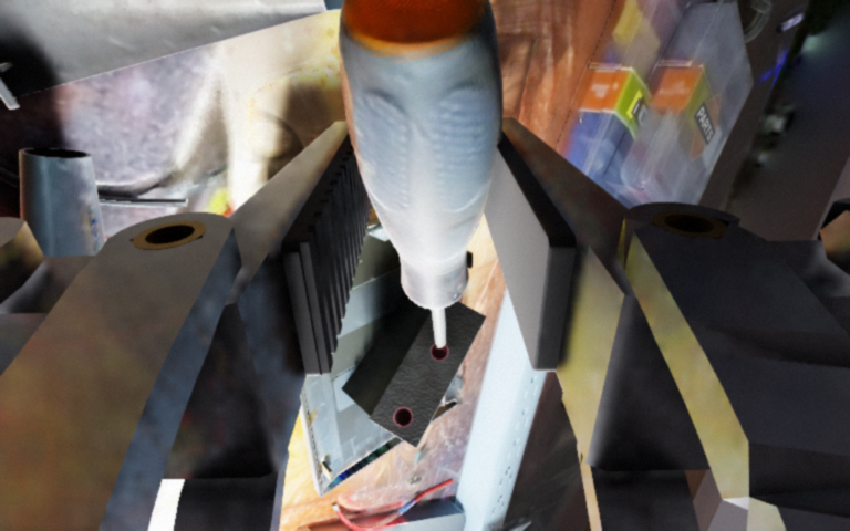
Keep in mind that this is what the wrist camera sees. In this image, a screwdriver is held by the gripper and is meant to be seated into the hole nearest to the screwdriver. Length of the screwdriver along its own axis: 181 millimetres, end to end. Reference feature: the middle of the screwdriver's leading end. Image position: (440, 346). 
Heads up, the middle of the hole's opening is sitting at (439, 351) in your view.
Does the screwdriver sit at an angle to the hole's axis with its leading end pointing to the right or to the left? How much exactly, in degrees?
3.4° right
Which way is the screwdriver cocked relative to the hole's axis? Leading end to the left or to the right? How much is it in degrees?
3.4° right
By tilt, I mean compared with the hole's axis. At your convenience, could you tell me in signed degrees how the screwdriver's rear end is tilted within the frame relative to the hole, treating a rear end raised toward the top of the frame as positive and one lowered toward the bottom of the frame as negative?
+7.6°
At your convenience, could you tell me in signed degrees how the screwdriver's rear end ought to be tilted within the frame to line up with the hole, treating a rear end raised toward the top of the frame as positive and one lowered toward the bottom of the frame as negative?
-7.6°
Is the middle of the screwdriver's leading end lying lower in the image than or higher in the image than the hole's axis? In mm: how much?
2.2 mm higher
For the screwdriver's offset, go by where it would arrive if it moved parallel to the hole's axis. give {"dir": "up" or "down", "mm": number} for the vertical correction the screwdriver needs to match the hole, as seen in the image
{"dir": "down", "mm": 2.2}
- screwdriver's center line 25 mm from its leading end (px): (440, 330)
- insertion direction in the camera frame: [-0.02, 0.33, 0.94]
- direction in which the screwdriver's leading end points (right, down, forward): [0.04, 0.45, 0.89]
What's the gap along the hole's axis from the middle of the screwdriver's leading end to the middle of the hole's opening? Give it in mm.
Can't tell exactly from nearly end-on: probably 0 to 10 mm. A look from the side would settle it.
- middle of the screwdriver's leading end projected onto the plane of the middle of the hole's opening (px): (440, 347)
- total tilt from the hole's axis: 8.3°
